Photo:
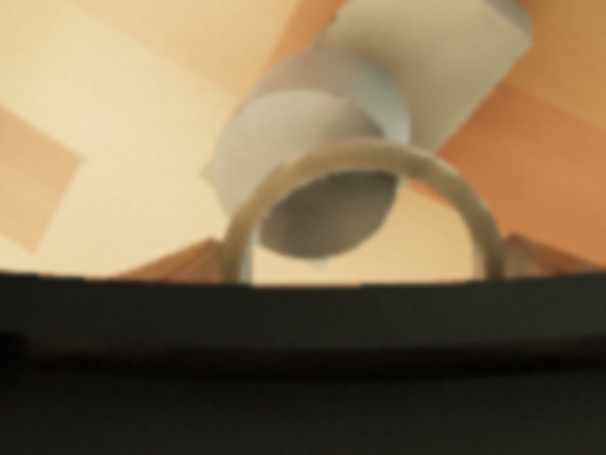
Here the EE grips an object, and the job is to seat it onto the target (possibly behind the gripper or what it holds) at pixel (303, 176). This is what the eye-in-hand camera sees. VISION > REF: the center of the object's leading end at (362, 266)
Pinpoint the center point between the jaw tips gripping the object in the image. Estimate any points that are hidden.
(357, 262)
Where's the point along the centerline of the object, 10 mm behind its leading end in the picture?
(363, 278)
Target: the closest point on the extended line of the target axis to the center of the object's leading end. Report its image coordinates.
(297, 188)
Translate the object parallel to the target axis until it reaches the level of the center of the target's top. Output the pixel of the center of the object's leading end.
(366, 252)
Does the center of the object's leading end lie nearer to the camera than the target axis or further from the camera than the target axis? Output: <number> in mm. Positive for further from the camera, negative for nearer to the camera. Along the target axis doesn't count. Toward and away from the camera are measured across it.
9
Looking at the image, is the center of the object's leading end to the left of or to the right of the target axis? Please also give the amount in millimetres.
13 mm right
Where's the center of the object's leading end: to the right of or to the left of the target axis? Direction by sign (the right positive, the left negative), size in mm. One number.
13
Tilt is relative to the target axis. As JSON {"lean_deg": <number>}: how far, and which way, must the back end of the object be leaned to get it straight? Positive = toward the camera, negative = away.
{"lean_deg": -15.1}
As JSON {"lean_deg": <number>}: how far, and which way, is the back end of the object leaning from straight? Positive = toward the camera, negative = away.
{"lean_deg": 15.1}
